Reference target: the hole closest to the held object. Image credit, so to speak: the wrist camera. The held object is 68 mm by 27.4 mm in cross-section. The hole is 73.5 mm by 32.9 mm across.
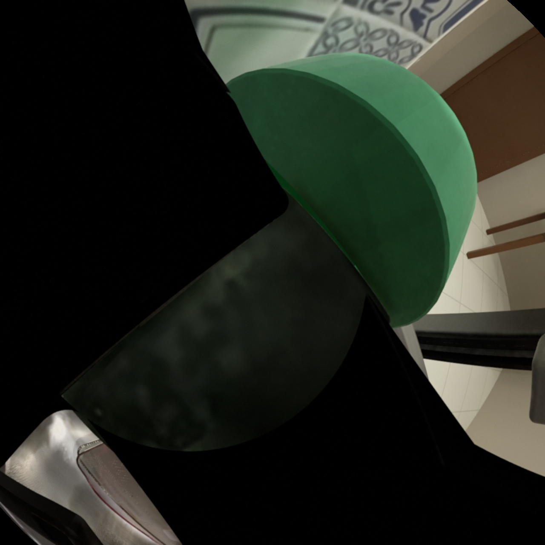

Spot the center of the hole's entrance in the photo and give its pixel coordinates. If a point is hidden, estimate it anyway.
(295, 225)

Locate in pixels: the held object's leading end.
(330, 258)

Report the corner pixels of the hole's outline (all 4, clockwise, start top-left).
(245, 137), (374, 288), (330, 293), (231, 179)

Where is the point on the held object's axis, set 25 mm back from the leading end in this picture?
(286, 304)

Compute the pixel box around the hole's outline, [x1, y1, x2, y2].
[231, 137, 374, 293]

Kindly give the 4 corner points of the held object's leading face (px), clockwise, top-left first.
(284, 179), (398, 319), (359, 315), (264, 206)

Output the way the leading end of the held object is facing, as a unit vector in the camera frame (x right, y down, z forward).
[0.69, -0.67, 0.26]

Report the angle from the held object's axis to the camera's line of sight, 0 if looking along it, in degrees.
63.5°

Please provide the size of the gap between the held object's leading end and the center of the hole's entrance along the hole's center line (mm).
2 mm

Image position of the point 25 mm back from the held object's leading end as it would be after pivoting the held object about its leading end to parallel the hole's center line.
(286, 303)

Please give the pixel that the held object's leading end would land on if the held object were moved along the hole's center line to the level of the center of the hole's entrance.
(333, 255)

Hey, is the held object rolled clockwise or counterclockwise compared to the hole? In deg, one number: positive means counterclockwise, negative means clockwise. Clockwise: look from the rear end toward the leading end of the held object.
-0.4

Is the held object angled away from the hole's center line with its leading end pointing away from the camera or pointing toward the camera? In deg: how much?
Toward, 3.7°

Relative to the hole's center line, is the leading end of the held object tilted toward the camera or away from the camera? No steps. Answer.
Toward

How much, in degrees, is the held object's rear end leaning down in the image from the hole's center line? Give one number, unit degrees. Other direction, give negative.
0.8

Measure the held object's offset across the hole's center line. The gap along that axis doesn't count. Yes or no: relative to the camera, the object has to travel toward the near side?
No

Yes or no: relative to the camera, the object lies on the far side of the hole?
No

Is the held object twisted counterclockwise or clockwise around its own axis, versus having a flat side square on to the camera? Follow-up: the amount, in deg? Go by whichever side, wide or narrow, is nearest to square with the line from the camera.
Clockwise, 14.7°
